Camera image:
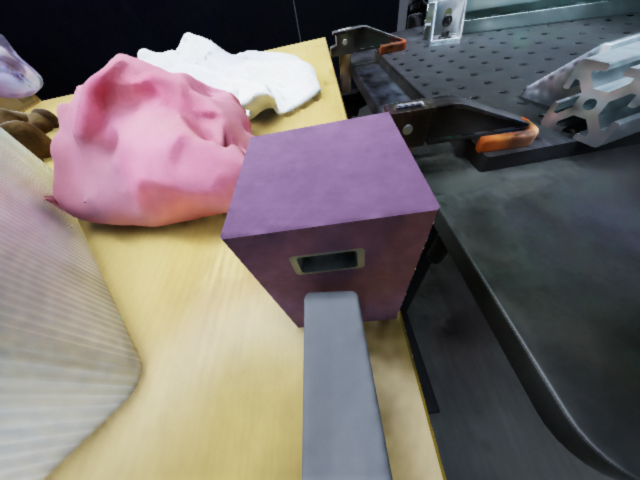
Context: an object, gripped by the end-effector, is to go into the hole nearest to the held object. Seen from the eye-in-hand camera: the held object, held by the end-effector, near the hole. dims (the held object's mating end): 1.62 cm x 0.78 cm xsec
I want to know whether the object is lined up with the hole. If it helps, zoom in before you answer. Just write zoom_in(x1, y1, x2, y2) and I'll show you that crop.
zoom_in(170, 130, 520, 480)
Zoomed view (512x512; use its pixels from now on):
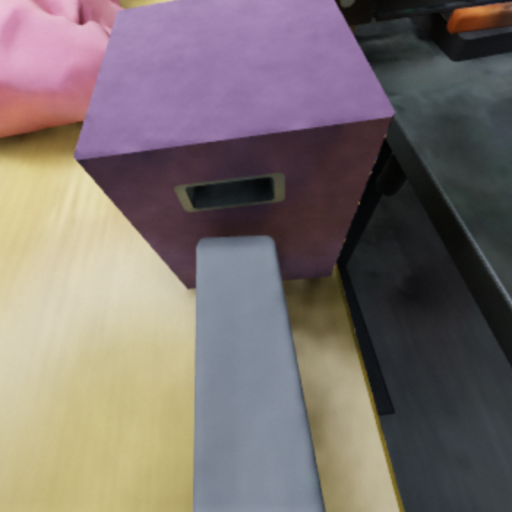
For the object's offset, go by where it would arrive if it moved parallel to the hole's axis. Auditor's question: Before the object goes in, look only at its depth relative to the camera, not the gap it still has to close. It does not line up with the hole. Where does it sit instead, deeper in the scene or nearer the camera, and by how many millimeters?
Deeper in the scene, 11.2 mm
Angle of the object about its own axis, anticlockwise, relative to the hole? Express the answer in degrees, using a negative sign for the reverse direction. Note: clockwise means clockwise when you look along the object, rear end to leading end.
-2
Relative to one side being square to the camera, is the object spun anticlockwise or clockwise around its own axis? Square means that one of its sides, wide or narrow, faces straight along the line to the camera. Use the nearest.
anticlockwise
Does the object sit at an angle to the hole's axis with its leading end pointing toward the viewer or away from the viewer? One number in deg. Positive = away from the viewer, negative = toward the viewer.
10
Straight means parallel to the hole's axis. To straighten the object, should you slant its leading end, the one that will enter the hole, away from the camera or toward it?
toward
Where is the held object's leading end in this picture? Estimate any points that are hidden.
(234, 243)
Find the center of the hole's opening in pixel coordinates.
(231, 194)
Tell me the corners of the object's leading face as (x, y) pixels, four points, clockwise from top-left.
(196, 236), (270, 229), (271, 249), (202, 256)
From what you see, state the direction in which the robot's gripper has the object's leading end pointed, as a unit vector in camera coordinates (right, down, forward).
[-0.03, -0.68, 0.73]
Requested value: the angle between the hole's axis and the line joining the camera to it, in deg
59 degrees
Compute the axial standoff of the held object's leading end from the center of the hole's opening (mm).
5.6 mm
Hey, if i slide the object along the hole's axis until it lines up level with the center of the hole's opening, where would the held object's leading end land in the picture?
(233, 219)
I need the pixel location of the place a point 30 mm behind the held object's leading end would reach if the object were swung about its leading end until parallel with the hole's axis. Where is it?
(248, 422)
